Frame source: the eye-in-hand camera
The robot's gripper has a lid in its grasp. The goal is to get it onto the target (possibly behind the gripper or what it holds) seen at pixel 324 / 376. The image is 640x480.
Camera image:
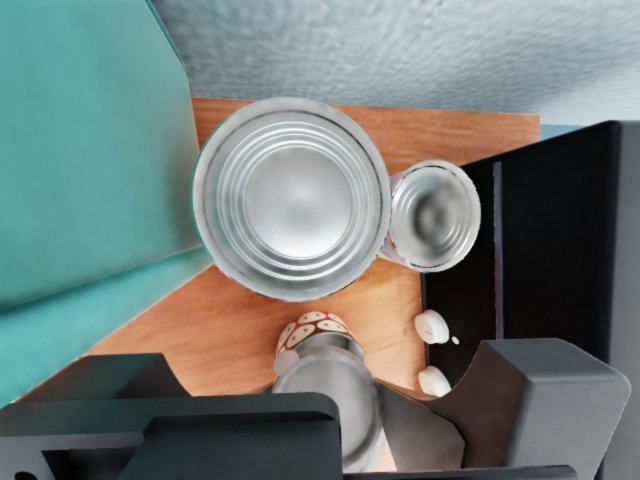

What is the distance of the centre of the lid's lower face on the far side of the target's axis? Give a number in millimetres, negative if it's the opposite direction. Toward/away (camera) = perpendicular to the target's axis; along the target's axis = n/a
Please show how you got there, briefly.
Leading end at [324, 401], target at [324, 376]
Gap along the axis ≈ 11.0 mm
Pushed straight on, it lands at [320, 386]
Its miss has a component of 7.8 px away from the camera
Scale that way ≈ 1.32 px/mm
Offset = 7.8 / 1.32 = 5.9 mm
Answer: 5.9

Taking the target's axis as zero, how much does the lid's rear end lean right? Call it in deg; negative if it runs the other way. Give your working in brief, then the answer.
Leading end at [324, 401]
10 mm back along its center line: [325, 414]
If it were straight, that would be at [329, 416]
The difference has a component of 3.4 px left
At about 1.83 px/mm, that's 3.4 / 1.83 = 1.9 mm
Its rear end leans asin(1.9 / 10) = 11° that way, so its leading end points right
Answer: -11

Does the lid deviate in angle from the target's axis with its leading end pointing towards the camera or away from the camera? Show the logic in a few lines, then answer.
Leading end at [324, 401]
10 mm back along its center line: [325, 414]
If it were straight, that would be at [329, 416]
The difference has a component of 3.6 px towards the camera
At about 1.52 px/mm, that's 3.6 / 1.52 = 2.4 mm
Its rear end leans asin(2.4 / 10) = 14° that way, so its leading end points away from the camera
Answer: Away

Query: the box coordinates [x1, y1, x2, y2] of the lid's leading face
[271, 344, 379, 460]

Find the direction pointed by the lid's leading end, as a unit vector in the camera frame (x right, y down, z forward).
[0.01, 0.09, 1.00]

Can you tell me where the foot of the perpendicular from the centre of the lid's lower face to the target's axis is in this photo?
[329, 389]
